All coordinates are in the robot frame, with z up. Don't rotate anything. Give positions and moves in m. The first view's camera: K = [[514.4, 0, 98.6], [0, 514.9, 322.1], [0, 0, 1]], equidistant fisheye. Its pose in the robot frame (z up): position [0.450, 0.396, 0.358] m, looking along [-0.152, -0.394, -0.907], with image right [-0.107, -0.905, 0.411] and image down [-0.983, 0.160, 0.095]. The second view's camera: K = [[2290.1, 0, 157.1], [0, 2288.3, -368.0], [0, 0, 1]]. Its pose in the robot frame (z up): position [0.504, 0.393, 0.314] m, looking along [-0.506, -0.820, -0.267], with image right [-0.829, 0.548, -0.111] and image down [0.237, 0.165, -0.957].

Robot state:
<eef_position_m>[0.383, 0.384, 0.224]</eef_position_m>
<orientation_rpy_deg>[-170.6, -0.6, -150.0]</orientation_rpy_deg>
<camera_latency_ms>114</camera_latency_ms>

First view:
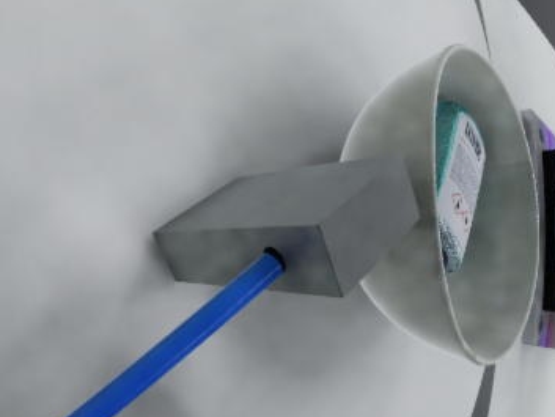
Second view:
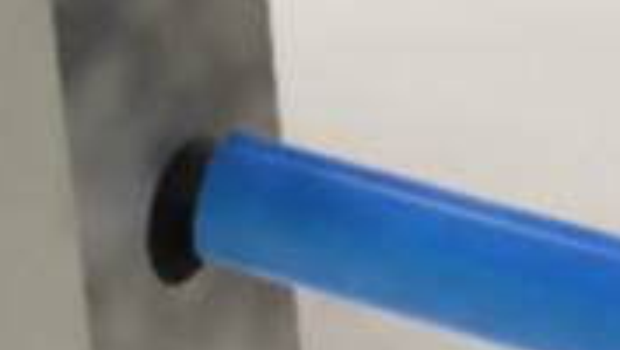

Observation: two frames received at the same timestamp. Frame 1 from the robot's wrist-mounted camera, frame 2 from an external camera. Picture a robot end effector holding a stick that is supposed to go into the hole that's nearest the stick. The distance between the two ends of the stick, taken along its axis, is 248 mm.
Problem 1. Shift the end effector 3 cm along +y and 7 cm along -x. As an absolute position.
[0.313, 0.414, 0.224]

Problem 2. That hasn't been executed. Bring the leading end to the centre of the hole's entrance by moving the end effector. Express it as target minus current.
[0.001, -0.002, -0.002]
